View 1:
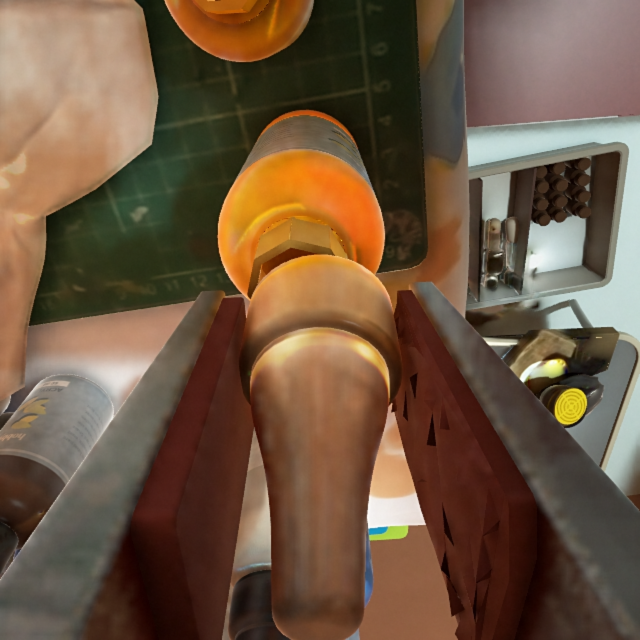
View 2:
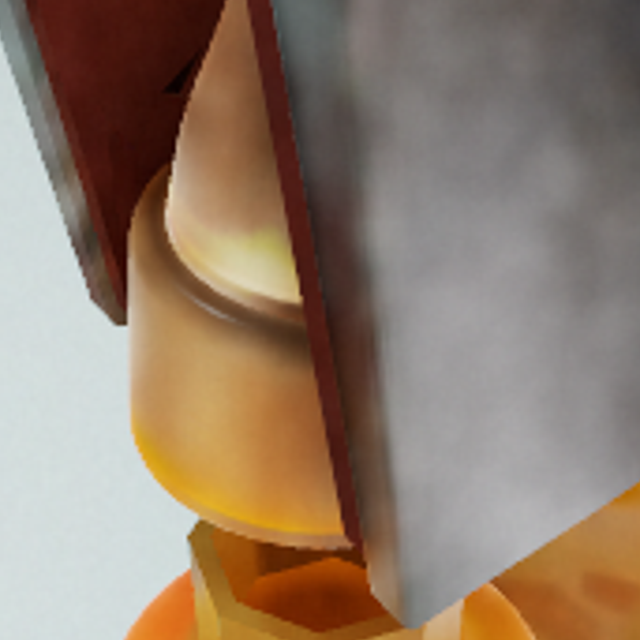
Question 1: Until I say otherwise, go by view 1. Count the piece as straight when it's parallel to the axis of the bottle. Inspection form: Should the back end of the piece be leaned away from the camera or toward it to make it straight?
The back end should be leaned 4° toward the camera.
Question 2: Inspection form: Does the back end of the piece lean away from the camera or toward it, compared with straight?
The back end leans 4° away from the camera.
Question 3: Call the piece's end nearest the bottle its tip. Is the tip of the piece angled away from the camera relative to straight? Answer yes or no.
no
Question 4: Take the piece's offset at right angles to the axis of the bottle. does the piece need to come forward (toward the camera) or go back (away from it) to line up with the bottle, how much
forward, 1.4 mm
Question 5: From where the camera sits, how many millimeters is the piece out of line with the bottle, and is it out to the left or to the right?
3.7 mm, to the right
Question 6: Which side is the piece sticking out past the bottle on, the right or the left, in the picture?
right
